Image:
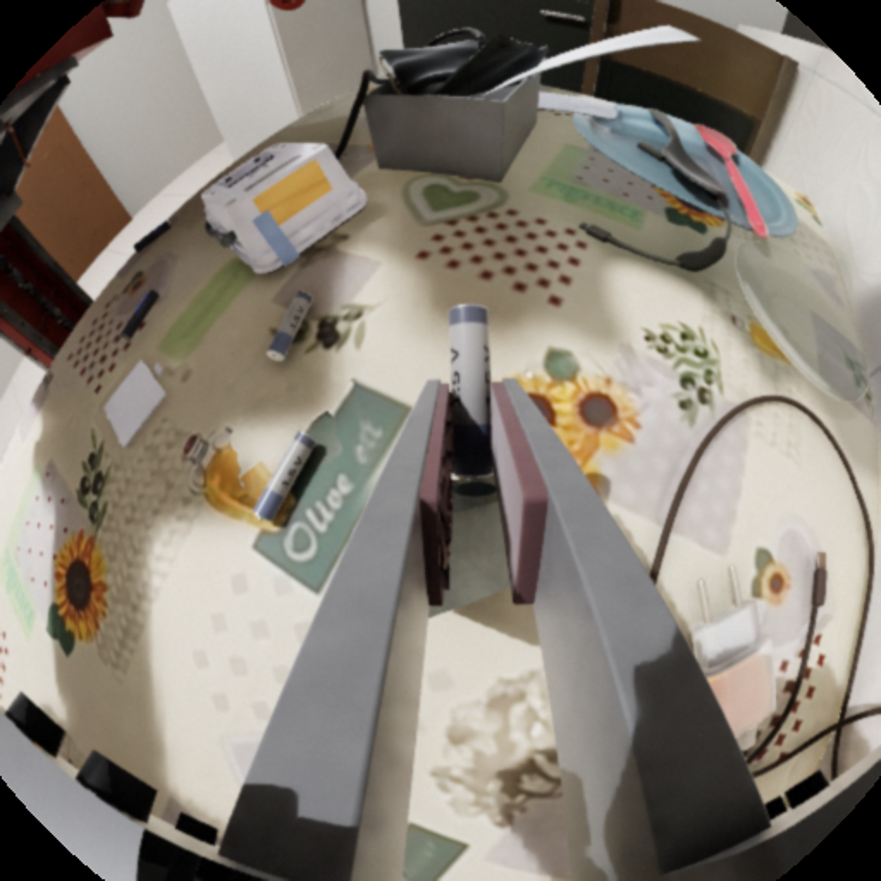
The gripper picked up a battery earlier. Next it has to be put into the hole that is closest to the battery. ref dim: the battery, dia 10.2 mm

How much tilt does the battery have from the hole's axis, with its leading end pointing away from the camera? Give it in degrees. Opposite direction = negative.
-8
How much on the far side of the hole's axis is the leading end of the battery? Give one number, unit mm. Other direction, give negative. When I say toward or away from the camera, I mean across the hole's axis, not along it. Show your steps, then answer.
Leading end at (474, 480), hole at (475, 488)
Gap along the axis ≈ 1.2 mm
Pushed straight in, it lands at (474, 484)
Its miss has a component of 4.2 px away from the camera
Scale that way ≈ 1.23 px/mm
Offset = 4.2 / 1.23 = 3.4 mm
Answer: +3.4
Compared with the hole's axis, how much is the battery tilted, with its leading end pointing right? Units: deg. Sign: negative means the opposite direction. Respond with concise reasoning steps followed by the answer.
Leading end at (474, 480)
30 mm back along its center line: (470, 362)
If it were straight, that would be at (471, 360)
The difference has a component of 1.3 px left
At about 4.04 px/mm, that's 1.3 / 4.04 = 0.3 mm
Its back end leans asin(0.3 / 30) = 1° that way, so its leading end points right
Answer: +1
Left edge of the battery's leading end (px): (453, 480)
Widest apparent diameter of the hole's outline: 45 px
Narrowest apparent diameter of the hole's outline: 14 px
